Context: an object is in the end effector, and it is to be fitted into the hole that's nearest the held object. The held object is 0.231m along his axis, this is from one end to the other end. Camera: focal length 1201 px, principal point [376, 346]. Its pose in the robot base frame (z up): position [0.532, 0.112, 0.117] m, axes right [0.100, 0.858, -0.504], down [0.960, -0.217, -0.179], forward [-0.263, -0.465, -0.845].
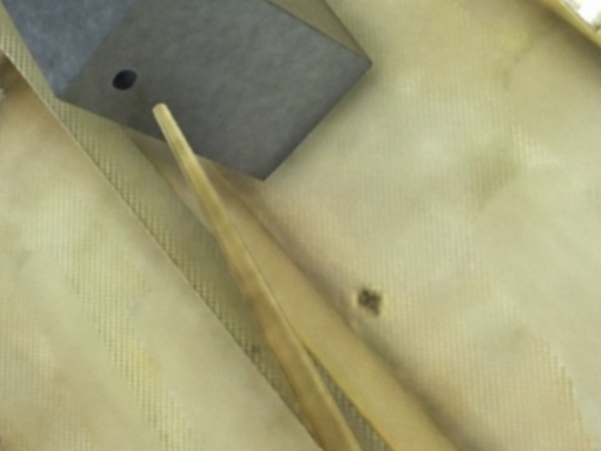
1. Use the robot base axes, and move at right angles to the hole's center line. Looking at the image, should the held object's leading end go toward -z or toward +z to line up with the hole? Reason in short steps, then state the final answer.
Move to the right ≈ -3.0 mm, along [-0.44, 0.82, -0.38]
Move away from the viewer ≈ -1.6 mm, along [0.18, -0.33, -0.93]
z: -3.0 × -0.38 + -1.6 × -0.93 = 2.6 mm
Final answer: +z
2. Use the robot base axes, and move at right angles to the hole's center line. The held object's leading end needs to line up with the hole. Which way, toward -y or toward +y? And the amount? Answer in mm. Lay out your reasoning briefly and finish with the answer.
Move to the right ≈ -3.0 mm, along [-0.44, 0.82, -0.38]
Move away from the viewer ≈ -1.6 mm, along [0.18, -0.33, -0.93]
y: -3.0 × 0.82 + -1.6 × -0.33 = -1.9 mm
Final answer: -y, 1.9 mm
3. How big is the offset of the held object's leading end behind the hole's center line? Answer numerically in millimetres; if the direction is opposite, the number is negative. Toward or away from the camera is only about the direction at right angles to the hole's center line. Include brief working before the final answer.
Leading end at [159, 108], hole at [124, 79]
Gap along the axis ≈ 10.1 mm
Pushed straight in, it lands at [139, 77]
Its miss has a component of 5.6 px away from the viewer
Scale that way ≈ 3.41 px/mm
Offset = 5.6 / 3.41 = 1.6 mm
Final answer: 1.6
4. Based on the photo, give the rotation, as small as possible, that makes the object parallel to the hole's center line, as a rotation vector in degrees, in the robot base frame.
[0, 1, 3]
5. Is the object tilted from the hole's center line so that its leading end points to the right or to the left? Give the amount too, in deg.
right, 3 degrees
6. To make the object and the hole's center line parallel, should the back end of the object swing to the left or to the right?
right
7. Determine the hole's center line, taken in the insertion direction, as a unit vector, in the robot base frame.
[-0.88, -0.47, 0.00]
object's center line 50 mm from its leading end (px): [256, 290]
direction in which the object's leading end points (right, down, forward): [-0.45, -0.77, 0.45]
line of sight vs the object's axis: 49 degrees
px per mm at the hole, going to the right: 4.8
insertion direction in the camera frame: [-0.49, -0.74, 0.45]
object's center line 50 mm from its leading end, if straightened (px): [268, 282]
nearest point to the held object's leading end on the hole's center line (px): [144, 111]
